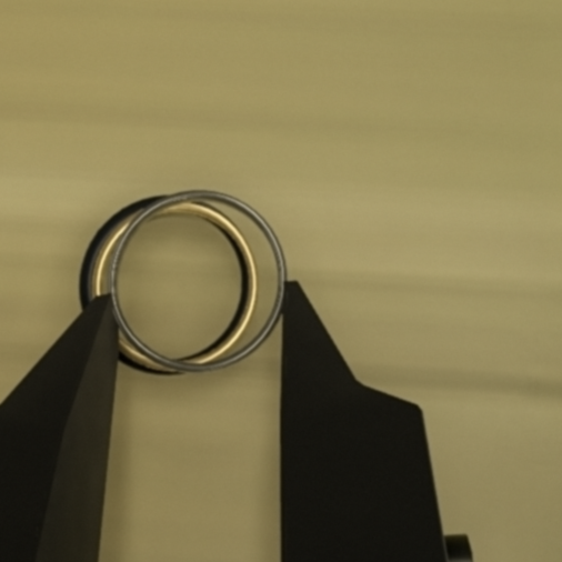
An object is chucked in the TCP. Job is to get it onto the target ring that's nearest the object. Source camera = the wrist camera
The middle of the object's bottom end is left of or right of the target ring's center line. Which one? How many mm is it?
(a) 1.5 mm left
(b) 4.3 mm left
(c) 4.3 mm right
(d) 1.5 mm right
c

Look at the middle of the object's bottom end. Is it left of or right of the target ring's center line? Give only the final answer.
right

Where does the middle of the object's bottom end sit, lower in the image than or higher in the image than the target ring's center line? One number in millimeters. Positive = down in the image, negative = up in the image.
+1.0

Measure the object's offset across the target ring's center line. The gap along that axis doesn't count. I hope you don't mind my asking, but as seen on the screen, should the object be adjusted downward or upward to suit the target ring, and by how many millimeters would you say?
Upward, 1.0 mm

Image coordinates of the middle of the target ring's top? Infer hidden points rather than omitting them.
(174, 284)

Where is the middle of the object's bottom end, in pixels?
(198, 281)

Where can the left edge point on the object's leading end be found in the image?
(110, 282)

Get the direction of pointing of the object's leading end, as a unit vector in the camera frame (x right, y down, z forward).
[0.07, 0.31, 0.95]

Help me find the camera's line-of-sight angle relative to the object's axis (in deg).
9.2

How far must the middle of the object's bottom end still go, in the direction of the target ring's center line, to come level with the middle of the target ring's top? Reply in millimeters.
Unclear from nearly end-on: about 2 to 20 mm. A side view would settle it.

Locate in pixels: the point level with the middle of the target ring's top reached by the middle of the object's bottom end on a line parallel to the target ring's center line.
(207, 292)

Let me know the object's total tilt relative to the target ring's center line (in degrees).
1.3
